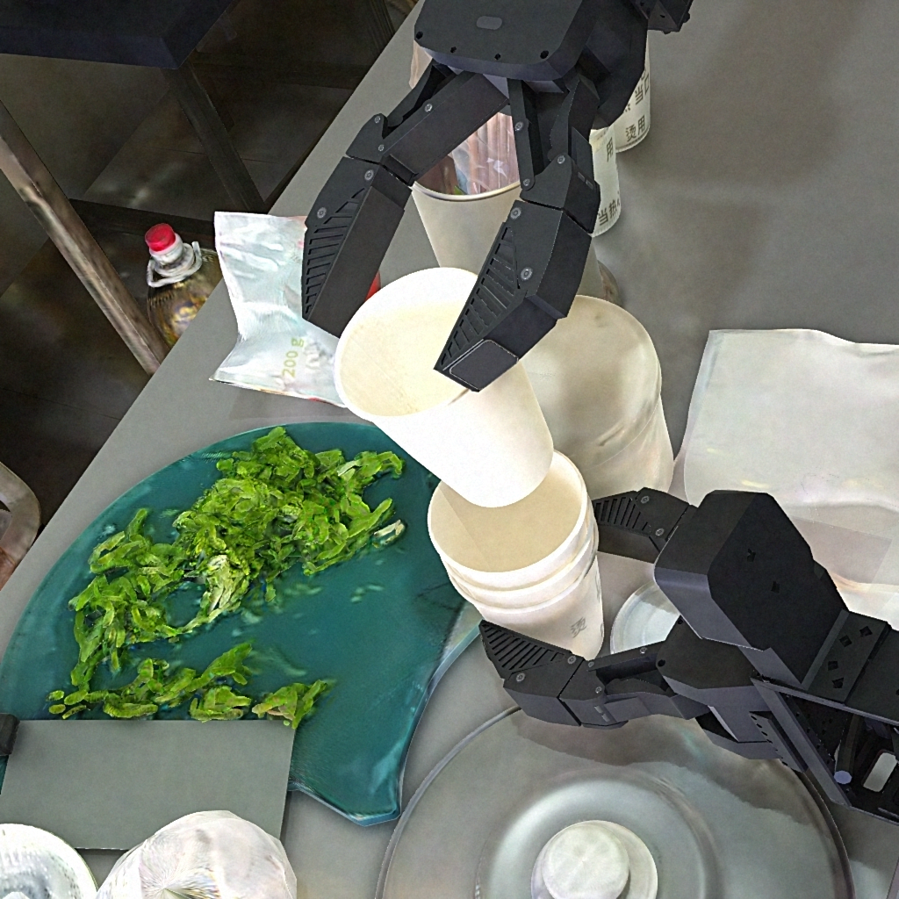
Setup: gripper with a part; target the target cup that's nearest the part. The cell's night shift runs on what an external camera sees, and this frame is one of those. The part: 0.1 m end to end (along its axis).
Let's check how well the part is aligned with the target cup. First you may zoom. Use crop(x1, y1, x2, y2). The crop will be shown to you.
crop(250, 260, 630, 640)
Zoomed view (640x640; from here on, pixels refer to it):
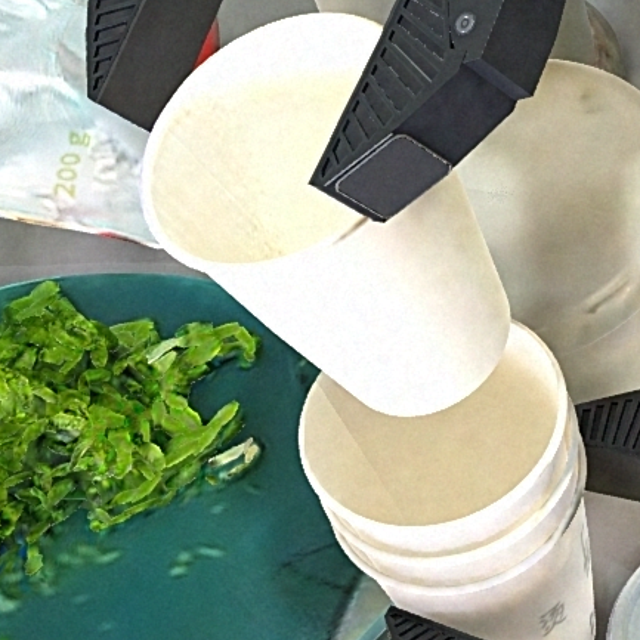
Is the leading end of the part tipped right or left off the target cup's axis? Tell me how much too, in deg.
right, 9°
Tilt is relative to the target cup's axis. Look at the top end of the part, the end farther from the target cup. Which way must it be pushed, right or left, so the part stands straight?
Right
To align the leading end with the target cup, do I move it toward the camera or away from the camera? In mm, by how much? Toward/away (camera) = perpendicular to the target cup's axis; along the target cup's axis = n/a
toward, 12 mm
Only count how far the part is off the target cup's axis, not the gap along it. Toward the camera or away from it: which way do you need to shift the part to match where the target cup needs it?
Toward
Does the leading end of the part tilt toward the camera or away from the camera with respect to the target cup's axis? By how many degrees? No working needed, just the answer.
away, 1°
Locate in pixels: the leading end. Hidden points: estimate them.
(425, 337)
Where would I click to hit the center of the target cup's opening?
(430, 414)
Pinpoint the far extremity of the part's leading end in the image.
(398, 272)
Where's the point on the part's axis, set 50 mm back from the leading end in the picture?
(356, 243)
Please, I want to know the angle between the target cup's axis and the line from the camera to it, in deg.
37°
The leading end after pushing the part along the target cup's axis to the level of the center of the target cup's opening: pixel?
(441, 374)
